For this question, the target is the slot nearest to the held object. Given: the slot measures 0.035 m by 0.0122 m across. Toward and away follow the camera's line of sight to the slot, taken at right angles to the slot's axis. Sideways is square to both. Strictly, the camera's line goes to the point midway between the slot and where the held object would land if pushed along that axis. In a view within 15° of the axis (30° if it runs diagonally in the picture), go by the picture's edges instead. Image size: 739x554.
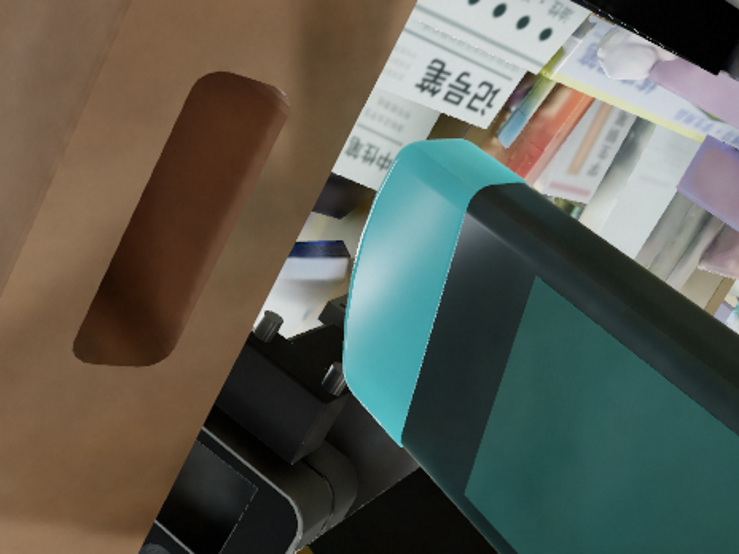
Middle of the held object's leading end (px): (381,246)
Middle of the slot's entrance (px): (182,227)
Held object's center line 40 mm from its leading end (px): (650,490)
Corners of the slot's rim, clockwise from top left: (202,63), (299,93), (164,368), (63,362)
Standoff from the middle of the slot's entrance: 10.4 mm
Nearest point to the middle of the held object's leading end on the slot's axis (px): (227,280)
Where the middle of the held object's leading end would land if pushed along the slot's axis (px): (331,200)
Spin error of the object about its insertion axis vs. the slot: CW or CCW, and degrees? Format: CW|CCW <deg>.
CCW 16.4
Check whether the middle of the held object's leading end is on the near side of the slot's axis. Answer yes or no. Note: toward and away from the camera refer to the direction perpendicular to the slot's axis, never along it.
No
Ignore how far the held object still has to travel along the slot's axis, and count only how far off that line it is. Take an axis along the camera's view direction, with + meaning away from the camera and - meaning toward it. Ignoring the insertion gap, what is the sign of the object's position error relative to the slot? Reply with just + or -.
+
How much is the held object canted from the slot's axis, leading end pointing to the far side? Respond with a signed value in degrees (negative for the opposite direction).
1.0
